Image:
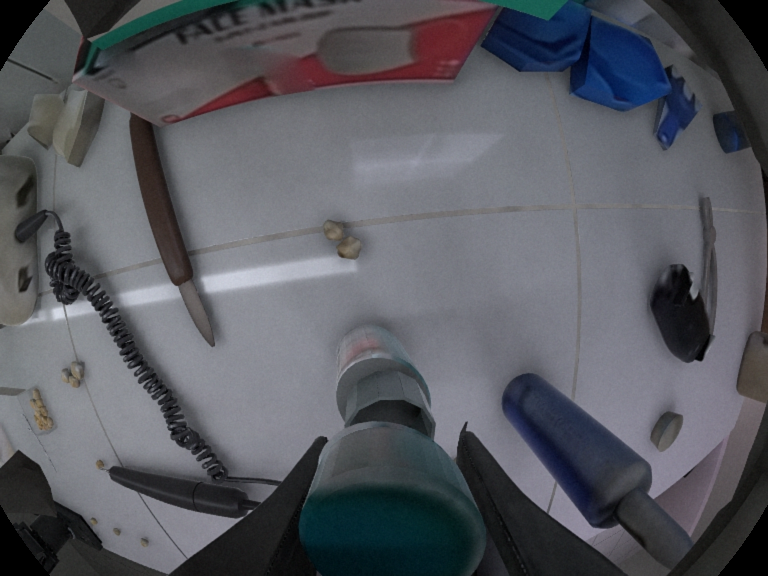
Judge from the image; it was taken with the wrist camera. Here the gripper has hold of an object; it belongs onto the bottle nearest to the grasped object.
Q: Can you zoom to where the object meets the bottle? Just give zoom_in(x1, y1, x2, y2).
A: zoom_in(240, 306, 510, 576)
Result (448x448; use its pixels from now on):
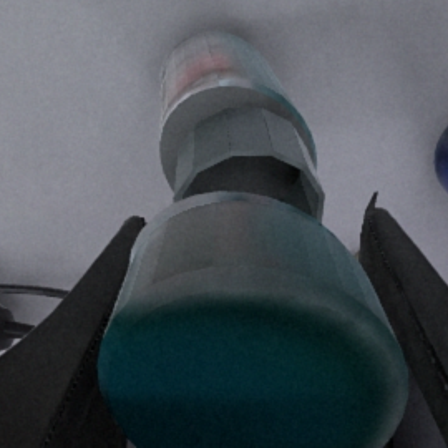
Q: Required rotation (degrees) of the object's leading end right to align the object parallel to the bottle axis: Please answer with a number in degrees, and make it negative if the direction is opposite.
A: -6
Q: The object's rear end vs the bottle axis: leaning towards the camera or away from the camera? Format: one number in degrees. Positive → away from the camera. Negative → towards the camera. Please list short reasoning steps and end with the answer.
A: If it were straight, the object would be seen about 47° from end-on
It's seen about 35° from end-on
Its rear end leans 47 - 35 = 12° towards the camera, so its leading end points away from the camera
=> -12
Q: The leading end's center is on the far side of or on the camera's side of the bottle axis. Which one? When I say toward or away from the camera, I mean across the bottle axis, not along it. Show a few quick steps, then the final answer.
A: Leading end at (247, 312), bottle at (249, 214)
Gap along the axis ≈ 28.1 mm
Pushed straight on, it lands at (237, 212)
Its miss has a component of 3.5 px towards the camera
Scale that way ≈ 3.91 px/mm
Offset = 3.5 / 3.91 = 0.9 mm
=> Camera's side
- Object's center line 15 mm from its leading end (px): (242, 373)
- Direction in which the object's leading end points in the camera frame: [0.06, 0.06, 1.00]
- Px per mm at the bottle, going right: 5.0
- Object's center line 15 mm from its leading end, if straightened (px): (256, 387)
